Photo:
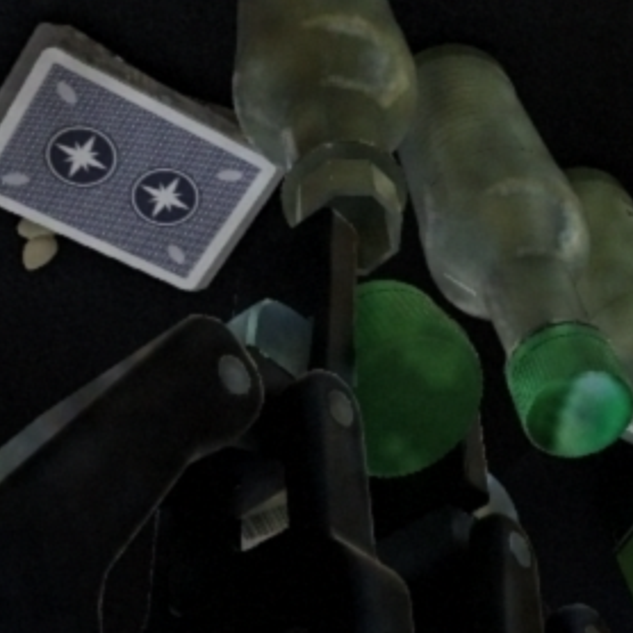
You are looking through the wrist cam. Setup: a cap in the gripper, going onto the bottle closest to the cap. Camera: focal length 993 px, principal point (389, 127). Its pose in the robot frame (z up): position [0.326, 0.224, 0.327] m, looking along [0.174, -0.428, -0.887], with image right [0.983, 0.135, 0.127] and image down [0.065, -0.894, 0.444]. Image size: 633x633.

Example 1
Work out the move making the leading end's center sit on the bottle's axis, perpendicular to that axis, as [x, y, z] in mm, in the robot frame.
[0.0, -0.1, 0.0]
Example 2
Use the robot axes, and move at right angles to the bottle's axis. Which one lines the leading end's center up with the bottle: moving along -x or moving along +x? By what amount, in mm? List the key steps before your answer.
Move right ≈ 0.0 mm, along [0.97, 0.26, 0.00]
Move to the far side ≈ 0.1 mm, along [0.26, -0.97, 0.00]
x: 0.0 × 0.97 + 0.1 × 0.26 = 0.0 mm
So: 0.0 mm
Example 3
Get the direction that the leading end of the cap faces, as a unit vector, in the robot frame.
[-0.23, -0.18, -0.96]
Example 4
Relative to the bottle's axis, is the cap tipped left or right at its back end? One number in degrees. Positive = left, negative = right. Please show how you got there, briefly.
Leading end at (371, 354)
10 mm back along its center line: (394, 385)
If it were straight, that would be at (378, 396)
The difference has a component of 17.3 px right
At about 6.52 px/mm, that's 17.3 / 6.52 = 2.7 mm
Its back end leans asin(2.7 / 10) = 16° that way, so its leading end points left
So: -16
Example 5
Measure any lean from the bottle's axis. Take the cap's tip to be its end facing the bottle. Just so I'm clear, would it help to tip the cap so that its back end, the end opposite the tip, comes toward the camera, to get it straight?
No
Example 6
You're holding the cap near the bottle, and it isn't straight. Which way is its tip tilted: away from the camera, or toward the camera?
away
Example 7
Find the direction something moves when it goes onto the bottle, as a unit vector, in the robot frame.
[0.00, 0.00, -1.00]
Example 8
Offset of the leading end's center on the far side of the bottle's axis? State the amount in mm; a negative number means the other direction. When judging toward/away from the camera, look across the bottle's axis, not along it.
-0.1
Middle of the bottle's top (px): (350, 232)
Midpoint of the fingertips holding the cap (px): (360, 295)
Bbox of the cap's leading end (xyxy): [293, 280, 444, 425]
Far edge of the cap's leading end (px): (385, 419)
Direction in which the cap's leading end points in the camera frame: [-0.37, -0.28, 0.89]
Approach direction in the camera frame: [-0.13, -0.44, 0.89]
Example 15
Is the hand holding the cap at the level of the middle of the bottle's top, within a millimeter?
No
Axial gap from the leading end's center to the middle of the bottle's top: 36.8 mm
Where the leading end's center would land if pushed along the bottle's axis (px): (350, 232)
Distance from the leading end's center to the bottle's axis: 0.1 mm
